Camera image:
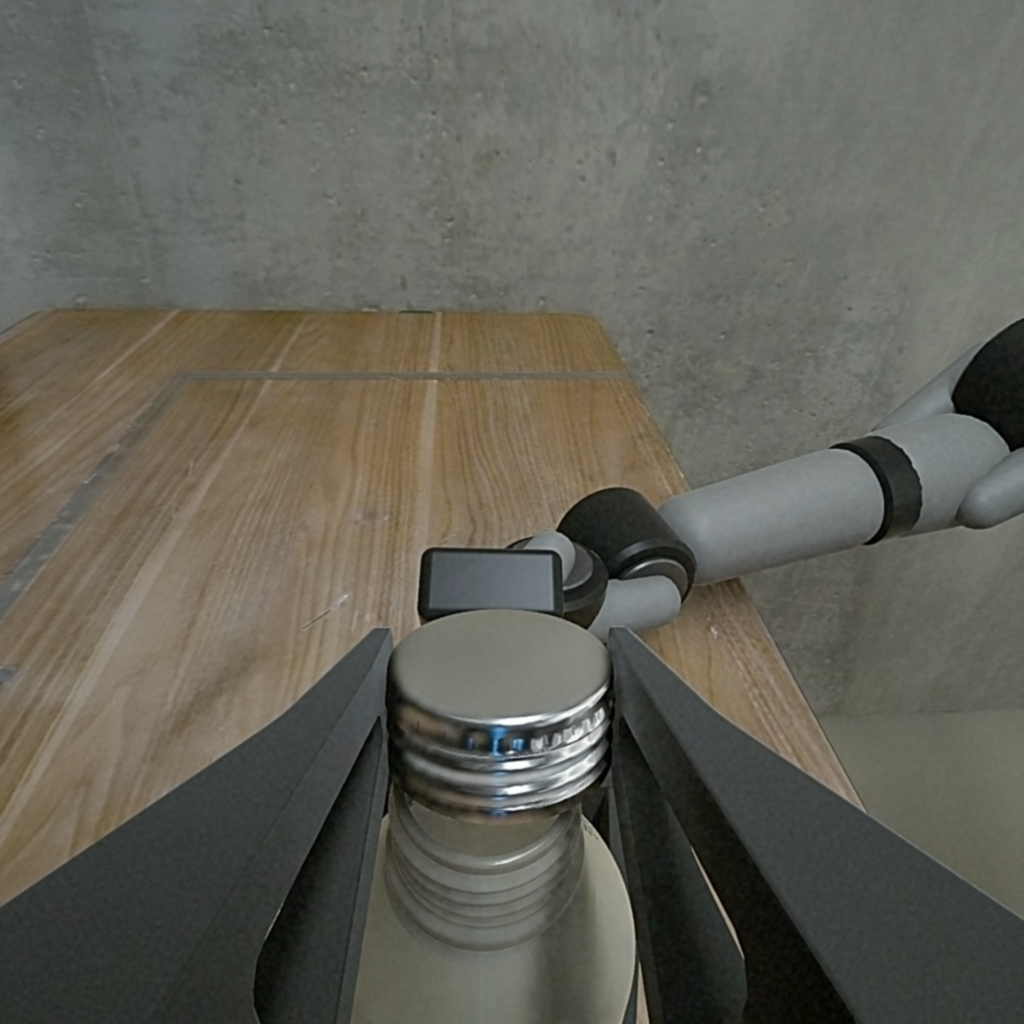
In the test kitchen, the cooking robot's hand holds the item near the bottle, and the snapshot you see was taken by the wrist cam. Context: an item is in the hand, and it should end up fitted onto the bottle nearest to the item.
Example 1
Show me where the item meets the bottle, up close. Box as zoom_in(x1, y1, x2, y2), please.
zoom_in(330, 600, 720, 990)
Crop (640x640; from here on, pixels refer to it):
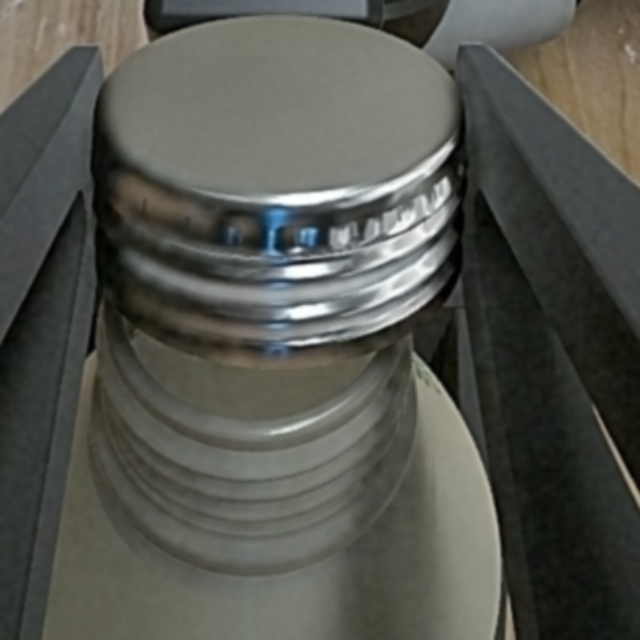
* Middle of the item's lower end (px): (279, 234)
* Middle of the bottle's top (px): (257, 285)
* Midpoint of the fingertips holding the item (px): (279, 89)
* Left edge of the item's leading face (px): (95, 233)
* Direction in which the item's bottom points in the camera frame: [-0.01, 0.96, 0.29]
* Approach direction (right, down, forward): [-0.03, 0.83, 0.56]
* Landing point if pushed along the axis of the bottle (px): (277, 277)

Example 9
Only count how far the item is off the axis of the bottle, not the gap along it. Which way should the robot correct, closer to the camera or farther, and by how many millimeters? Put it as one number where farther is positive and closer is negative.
-1.0 mm

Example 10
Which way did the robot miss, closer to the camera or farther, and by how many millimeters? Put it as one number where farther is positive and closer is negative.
+1.0 mm

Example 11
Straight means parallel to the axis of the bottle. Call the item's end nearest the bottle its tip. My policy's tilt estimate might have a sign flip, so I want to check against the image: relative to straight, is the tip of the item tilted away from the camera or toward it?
The tip is tilted toward the camera.

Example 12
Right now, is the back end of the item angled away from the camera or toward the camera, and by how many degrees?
Away from the camera, 17 degrees
